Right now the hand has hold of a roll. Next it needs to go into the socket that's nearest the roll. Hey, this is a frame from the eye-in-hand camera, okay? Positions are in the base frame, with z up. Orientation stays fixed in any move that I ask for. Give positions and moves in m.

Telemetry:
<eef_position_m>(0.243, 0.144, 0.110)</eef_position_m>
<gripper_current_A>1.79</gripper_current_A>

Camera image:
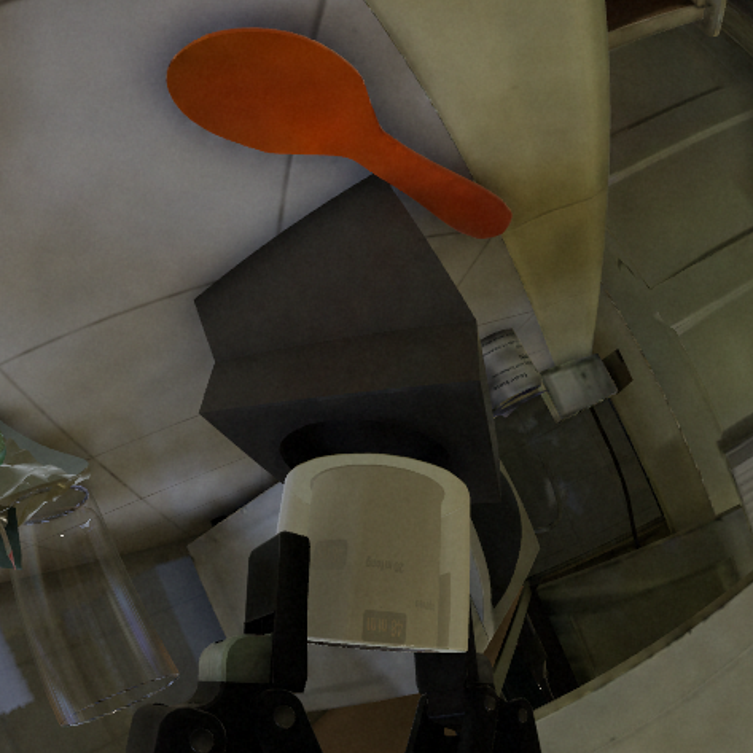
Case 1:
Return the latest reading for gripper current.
1.79 A
